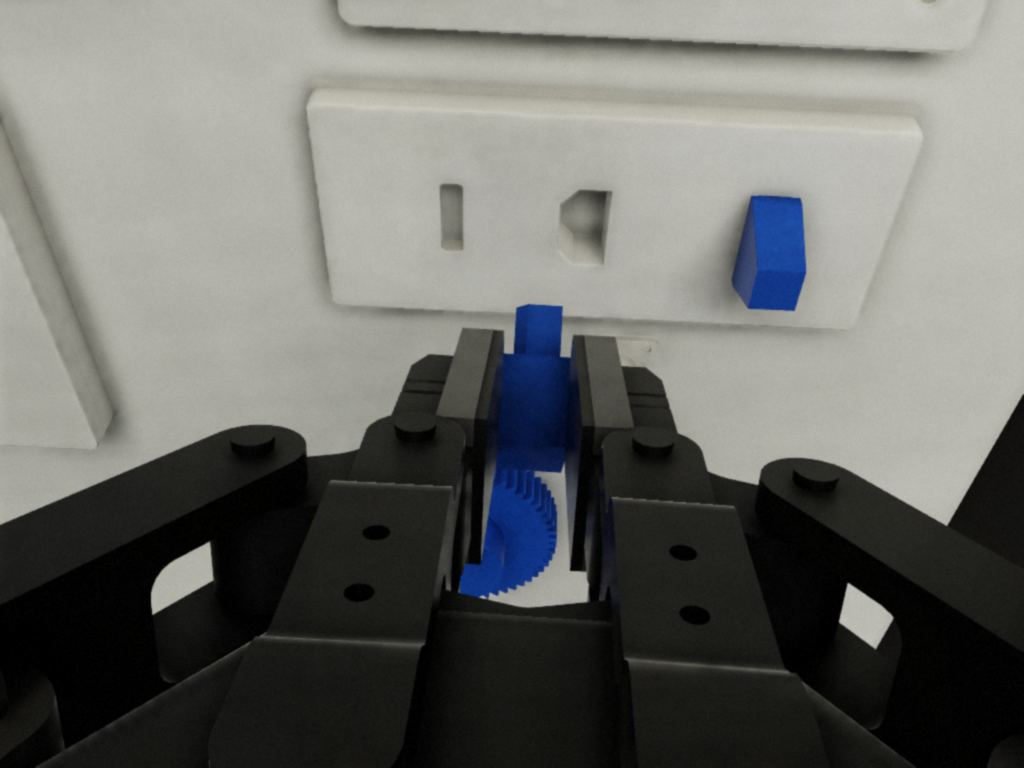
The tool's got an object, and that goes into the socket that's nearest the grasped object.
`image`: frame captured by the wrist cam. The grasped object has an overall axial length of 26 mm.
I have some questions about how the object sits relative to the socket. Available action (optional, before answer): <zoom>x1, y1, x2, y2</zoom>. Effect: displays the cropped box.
<zoom>310, 170, 690, 550</zoom>
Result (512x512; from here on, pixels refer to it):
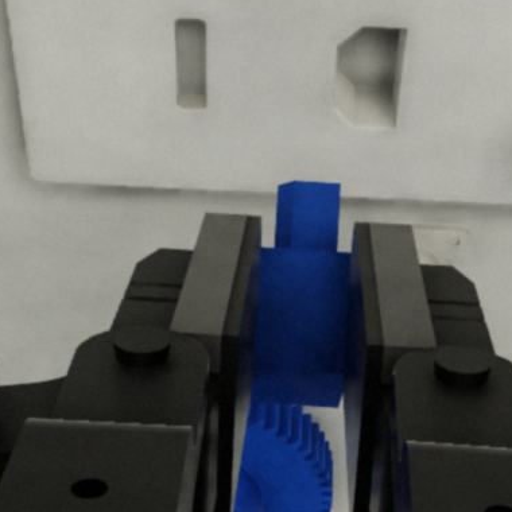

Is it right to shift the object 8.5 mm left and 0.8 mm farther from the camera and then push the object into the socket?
No. That move goes the wrong way. Tilt the object's rear end 28 degrees closer to the camera, pivoting on its leading end. Move the object 8.5 mm right and 0.8 mm farther from the camera. Then push it straight in.
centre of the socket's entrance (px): (367, 79)
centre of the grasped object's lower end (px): (306, 203)
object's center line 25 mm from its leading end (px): (296, 382)
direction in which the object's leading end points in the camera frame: [0.06, -0.96, 0.29]
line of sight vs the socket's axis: 36 degrees
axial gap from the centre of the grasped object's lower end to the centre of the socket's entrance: 29.9 mm
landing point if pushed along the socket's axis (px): (312, 75)
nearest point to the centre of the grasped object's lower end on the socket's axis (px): (369, 208)
